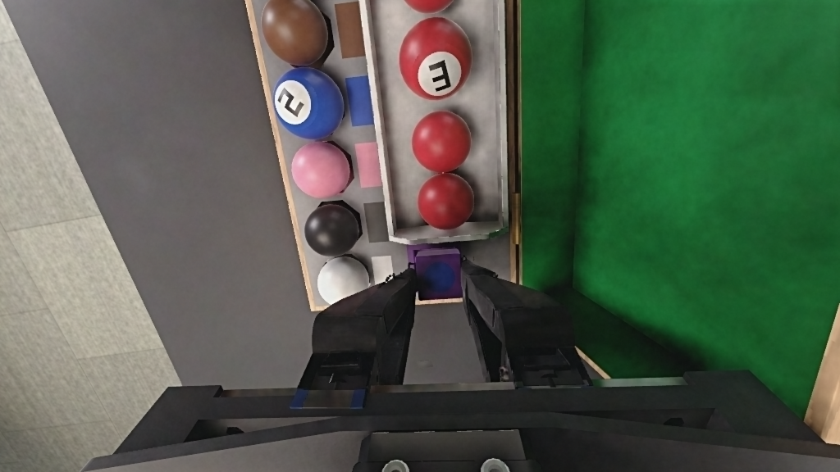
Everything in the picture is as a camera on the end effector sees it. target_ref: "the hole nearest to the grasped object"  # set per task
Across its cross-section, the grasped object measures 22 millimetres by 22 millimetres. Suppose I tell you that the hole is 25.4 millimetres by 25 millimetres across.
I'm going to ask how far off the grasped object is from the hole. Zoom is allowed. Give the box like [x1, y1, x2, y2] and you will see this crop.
[380, 220, 480, 320]
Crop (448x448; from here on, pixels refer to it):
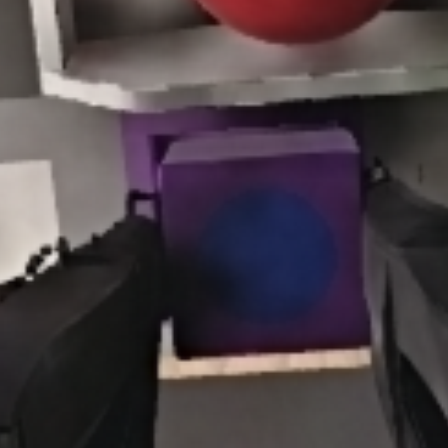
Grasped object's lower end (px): [266, 222]
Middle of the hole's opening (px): [248, 215]
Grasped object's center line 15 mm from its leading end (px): [266, 244]
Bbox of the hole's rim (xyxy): [147, 123, 346, 303]
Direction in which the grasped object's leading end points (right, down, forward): [0.06, -0.07, 1.00]
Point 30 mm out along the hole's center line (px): [248, 314]
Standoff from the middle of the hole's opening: 16.4 mm
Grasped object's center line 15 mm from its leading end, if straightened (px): [267, 273]
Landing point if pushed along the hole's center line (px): [265, 174]
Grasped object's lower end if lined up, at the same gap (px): [248, 265]

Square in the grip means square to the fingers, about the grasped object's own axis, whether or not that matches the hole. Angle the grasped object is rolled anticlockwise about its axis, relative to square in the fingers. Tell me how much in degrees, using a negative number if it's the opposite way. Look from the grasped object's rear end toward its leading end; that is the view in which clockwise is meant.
1

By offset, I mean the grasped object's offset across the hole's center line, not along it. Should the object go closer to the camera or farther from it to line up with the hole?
Farther

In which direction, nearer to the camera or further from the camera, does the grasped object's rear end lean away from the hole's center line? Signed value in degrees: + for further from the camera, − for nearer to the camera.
-13

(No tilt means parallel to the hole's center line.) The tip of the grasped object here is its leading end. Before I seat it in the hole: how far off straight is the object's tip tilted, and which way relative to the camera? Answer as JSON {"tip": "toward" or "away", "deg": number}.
{"tip": "away", "deg": 13}

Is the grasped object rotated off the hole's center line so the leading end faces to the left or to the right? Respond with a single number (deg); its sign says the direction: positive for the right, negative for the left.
0

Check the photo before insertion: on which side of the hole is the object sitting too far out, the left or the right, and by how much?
The right, 2.3 mm

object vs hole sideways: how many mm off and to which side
2.3 mm, right
